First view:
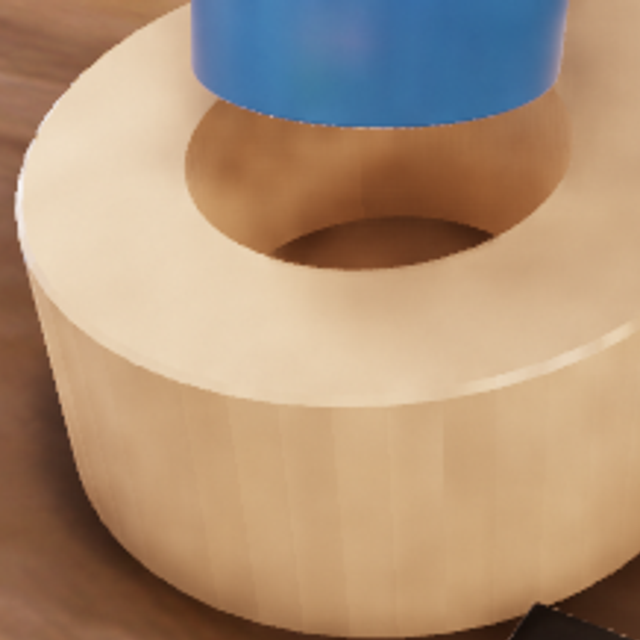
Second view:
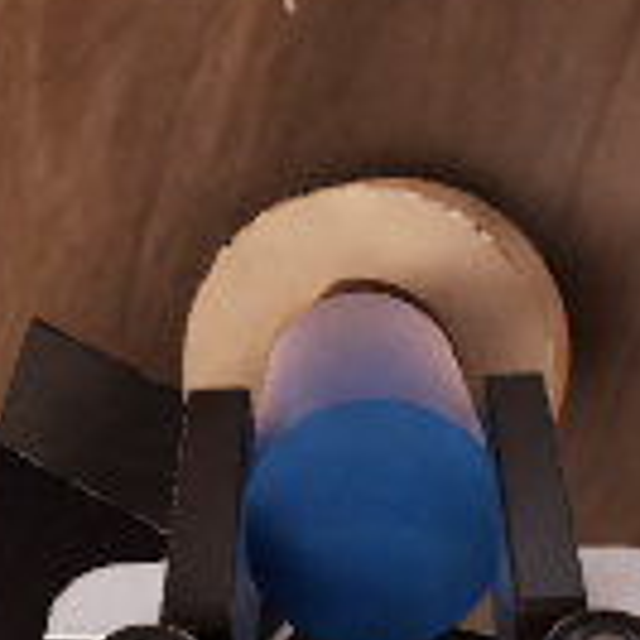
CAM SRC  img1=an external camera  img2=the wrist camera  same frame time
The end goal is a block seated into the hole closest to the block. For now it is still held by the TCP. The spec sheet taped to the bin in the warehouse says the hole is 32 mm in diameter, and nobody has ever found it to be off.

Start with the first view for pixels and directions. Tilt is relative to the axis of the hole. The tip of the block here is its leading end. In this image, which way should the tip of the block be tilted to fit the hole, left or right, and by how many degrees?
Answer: Right, 6 degrees
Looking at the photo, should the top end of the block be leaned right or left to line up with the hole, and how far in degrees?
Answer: Left, 6°
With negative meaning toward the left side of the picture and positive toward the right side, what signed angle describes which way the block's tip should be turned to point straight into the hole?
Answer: +6°
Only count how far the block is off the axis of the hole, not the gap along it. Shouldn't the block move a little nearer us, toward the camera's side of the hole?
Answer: Yes
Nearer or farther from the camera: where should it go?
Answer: nearer
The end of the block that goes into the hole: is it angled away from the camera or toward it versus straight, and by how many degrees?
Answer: Toward the camera, 15°
